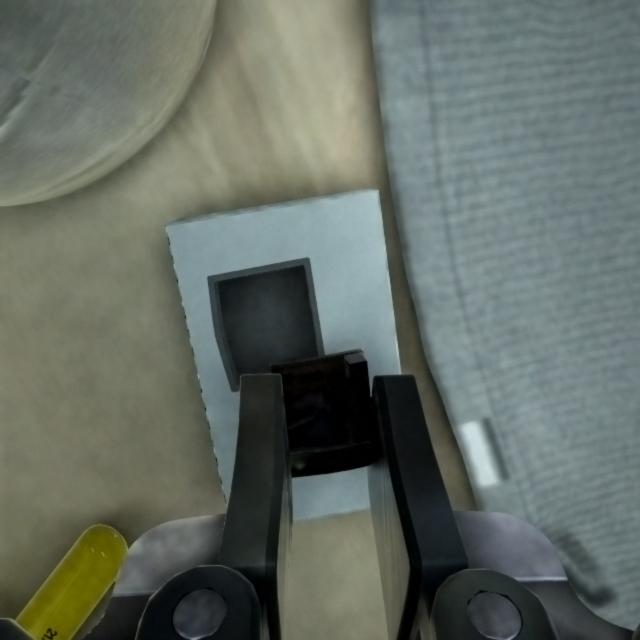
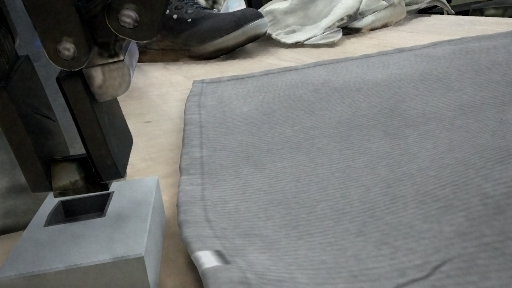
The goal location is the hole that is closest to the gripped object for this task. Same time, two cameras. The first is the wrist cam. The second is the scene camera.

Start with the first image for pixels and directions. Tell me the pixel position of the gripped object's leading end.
(320, 408)

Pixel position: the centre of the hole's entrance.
(267, 326)

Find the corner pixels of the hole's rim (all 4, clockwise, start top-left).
(209, 280), (304, 265), (321, 371), (231, 386)

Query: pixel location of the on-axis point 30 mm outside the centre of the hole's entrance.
(264, 376)

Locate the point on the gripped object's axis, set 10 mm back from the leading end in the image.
(326, 430)

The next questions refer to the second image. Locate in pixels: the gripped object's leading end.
(87, 183)

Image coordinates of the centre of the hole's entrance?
(79, 208)

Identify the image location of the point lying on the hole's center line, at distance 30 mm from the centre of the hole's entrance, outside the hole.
(59, 125)

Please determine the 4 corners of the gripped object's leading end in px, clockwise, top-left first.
(67, 176), (119, 169), (109, 191), (51, 199)

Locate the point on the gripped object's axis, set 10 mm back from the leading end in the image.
(81, 153)

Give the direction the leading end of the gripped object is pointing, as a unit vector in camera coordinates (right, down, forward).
[0.12, 0.95, 0.28]

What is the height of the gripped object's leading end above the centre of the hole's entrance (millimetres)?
12.7

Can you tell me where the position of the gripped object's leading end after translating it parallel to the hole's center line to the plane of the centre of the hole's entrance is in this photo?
(95, 220)

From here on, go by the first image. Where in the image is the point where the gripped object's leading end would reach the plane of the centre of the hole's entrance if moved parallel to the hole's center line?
(315, 384)

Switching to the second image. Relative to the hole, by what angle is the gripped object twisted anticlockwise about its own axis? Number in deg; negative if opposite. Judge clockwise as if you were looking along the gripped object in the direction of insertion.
-2

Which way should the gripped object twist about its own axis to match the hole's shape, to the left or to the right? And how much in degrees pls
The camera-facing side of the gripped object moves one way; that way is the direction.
2 degrees right

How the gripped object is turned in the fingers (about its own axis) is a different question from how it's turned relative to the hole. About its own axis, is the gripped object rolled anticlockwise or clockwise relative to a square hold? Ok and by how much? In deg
6 degrees anticlockwise

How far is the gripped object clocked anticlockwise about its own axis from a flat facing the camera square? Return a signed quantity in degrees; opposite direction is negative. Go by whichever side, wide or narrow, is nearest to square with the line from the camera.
-15

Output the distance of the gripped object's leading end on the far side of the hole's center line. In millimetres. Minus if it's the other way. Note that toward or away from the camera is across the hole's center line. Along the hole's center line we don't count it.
-15.2

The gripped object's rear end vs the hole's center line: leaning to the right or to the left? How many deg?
1 degree right

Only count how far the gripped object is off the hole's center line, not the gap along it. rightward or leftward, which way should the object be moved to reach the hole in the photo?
leftward

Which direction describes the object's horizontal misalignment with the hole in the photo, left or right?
Right

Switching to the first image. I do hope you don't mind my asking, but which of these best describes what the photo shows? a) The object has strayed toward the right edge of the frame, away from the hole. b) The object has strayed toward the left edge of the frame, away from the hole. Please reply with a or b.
a

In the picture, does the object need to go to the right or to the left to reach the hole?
It needs to go to the left.
